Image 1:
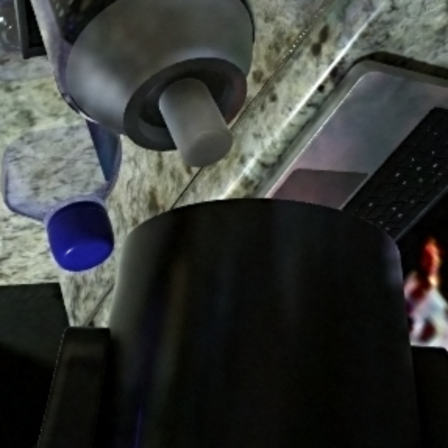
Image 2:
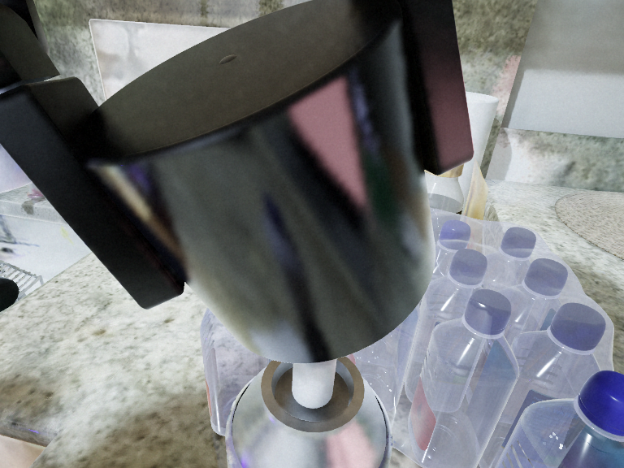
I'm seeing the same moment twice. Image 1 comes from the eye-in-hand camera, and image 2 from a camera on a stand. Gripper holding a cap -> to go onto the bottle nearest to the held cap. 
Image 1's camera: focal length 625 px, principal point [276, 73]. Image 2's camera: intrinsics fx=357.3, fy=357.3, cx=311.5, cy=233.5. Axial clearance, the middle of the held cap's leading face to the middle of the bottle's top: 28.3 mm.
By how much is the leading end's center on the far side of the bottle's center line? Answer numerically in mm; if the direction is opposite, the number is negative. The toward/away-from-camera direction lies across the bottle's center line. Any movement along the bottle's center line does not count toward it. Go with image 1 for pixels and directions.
-0.4
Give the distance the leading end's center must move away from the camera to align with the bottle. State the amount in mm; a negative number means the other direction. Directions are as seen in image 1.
0.4
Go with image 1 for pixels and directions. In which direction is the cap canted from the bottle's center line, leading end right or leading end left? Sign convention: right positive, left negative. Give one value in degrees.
26
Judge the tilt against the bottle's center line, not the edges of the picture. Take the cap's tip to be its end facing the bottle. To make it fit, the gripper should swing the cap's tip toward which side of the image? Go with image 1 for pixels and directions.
Left
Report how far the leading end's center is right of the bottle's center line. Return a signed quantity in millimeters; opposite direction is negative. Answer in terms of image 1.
-0.3
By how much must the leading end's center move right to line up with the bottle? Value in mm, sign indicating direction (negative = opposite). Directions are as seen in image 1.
0.3
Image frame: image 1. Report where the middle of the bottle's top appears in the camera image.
[209, 152]
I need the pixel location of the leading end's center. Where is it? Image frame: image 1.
[260, 263]
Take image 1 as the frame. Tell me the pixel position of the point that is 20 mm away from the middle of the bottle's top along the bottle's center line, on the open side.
[245, 227]
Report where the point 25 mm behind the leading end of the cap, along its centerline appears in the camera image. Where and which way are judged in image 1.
[256, 412]
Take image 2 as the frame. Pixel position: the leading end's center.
[320, 259]
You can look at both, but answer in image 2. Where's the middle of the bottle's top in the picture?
[315, 347]
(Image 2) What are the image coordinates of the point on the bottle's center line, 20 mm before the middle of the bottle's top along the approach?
[320, 288]
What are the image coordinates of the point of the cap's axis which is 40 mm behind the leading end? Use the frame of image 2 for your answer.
[246, 99]
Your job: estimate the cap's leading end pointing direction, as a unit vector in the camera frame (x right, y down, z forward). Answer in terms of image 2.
[0.32, 0.70, 0.64]
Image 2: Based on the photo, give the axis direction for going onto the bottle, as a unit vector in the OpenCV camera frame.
[-0.05, 0.88, 0.47]
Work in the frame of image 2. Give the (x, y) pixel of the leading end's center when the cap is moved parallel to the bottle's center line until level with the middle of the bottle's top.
[313, 347]
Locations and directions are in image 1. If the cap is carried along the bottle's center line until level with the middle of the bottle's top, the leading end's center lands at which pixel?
[207, 151]
